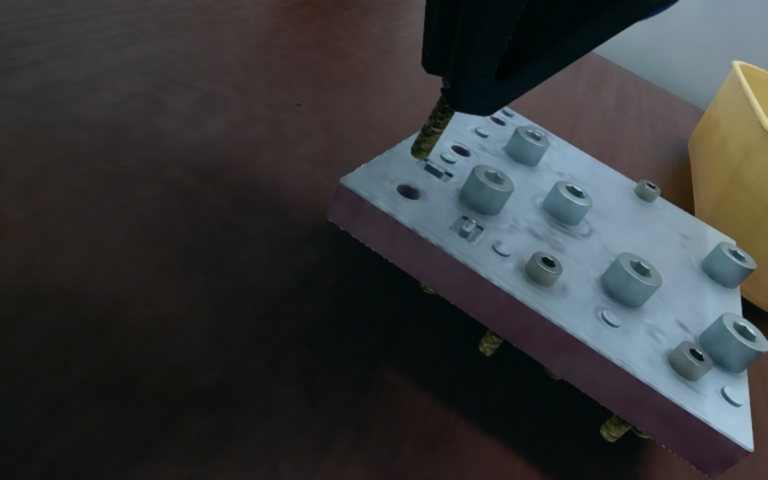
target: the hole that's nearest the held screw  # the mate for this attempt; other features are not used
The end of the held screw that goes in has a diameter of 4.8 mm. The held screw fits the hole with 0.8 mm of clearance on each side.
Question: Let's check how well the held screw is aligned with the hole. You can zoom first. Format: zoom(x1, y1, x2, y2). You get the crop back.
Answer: zoom(320, 60, 500, 240)
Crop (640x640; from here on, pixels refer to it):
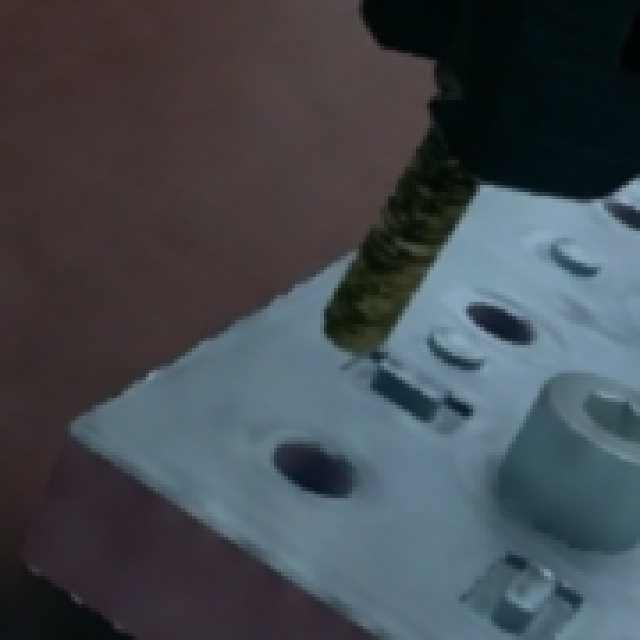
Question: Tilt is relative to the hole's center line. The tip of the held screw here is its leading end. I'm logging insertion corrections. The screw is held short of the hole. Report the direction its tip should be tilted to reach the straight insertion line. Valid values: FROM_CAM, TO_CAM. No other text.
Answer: TO_CAM
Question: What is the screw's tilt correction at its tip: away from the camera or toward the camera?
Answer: The tip needs 4° toward the camera.
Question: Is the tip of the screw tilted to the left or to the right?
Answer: The tip is tilted to the left.
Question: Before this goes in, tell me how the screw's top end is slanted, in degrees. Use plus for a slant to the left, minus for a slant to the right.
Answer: -4°
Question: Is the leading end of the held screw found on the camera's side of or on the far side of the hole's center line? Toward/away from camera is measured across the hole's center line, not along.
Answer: camera's side
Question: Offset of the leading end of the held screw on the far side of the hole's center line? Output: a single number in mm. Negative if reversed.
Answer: -1.8
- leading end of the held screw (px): (346, 339)
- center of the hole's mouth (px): (315, 467)
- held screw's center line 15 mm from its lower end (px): (449, 165)
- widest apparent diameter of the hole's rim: 89 px
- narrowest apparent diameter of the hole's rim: 44 px
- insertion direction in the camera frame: [-0.36, 0.74, 0.57]
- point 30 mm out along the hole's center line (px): (493, 104)
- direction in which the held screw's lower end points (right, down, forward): [-0.41, 0.66, 0.63]
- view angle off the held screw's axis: 60°
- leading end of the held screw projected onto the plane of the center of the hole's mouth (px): (285, 466)
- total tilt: 6°
